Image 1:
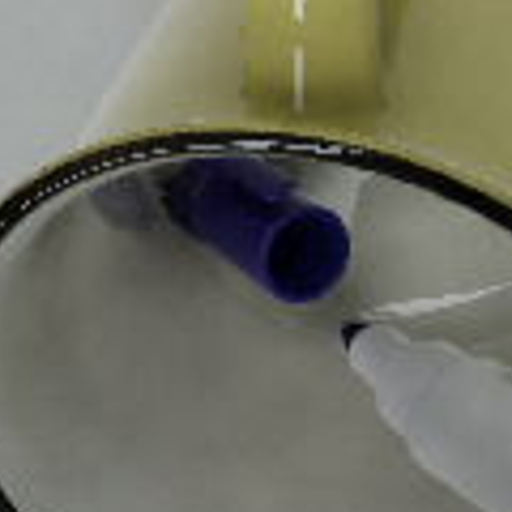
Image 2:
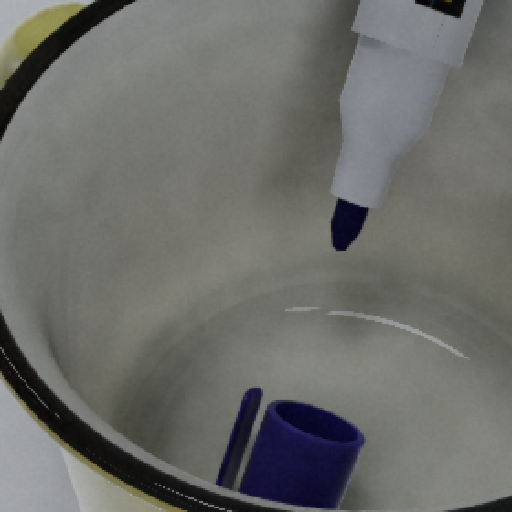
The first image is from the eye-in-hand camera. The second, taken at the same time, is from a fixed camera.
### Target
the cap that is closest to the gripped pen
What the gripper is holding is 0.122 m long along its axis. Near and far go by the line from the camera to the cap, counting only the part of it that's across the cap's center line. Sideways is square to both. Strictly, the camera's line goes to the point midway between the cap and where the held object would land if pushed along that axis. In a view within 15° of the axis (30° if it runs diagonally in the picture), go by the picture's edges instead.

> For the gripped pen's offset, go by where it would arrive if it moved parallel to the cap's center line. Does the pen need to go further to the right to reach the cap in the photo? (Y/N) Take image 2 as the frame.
Y

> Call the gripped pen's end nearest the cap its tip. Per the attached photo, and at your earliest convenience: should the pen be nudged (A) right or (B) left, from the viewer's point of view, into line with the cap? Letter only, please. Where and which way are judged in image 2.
A

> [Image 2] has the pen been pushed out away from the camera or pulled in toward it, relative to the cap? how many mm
pulled in toward the camera, 6.4 mm

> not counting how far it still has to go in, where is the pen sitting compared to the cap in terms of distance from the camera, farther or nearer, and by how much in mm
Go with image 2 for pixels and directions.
nearer, 6.4 mm

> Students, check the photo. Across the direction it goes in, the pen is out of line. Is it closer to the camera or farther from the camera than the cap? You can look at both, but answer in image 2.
Closer
